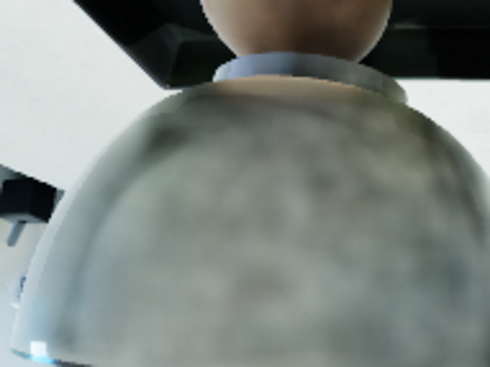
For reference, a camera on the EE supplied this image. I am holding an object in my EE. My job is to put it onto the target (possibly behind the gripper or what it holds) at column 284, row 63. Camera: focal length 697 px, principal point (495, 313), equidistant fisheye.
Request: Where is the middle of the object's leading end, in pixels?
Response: (310, 91)
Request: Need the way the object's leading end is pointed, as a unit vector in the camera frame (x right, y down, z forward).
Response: [0.08, -1.00, 0.05]
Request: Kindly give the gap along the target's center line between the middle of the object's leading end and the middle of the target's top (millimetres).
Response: 3 mm
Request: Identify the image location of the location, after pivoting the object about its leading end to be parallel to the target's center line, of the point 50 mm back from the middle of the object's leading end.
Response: (284, 307)
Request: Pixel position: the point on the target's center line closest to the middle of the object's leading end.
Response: (282, 74)
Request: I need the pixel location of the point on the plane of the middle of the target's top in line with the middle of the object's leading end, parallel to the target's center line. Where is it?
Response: (312, 80)
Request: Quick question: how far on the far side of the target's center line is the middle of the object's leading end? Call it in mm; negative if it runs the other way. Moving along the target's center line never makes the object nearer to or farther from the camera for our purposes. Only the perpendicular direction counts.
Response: +7
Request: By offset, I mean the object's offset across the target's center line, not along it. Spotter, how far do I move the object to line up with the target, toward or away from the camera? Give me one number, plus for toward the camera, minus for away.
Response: +7 mm
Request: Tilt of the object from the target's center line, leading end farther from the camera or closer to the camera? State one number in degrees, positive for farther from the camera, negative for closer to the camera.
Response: -6
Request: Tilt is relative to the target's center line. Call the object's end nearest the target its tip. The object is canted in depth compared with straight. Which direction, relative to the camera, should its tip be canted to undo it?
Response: Away from the camera
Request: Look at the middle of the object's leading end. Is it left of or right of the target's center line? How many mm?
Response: right, 7 mm
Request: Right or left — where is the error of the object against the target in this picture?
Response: Right
